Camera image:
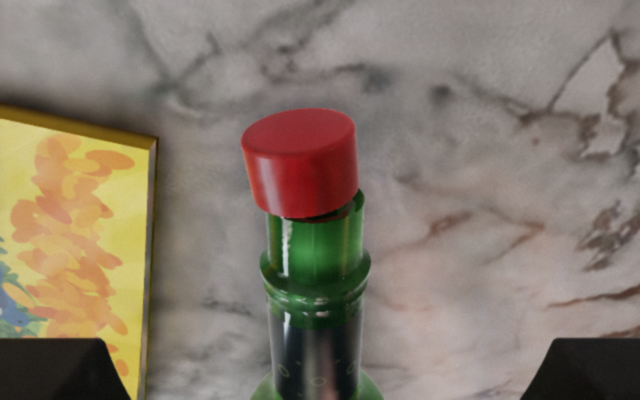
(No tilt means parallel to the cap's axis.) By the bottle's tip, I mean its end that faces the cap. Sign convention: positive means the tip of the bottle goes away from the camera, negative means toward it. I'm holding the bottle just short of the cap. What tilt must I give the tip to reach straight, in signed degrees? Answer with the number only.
-4
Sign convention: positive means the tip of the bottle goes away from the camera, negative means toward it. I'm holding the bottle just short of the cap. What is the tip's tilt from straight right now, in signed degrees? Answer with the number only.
4
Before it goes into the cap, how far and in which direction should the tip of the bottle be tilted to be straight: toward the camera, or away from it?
4° toward the camera
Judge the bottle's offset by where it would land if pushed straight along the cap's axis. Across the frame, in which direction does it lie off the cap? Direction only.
right
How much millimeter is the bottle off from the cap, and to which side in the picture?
1.6 mm to the right
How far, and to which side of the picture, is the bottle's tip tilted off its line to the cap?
6° to the right
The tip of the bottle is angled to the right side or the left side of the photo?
It is angled to the right side.
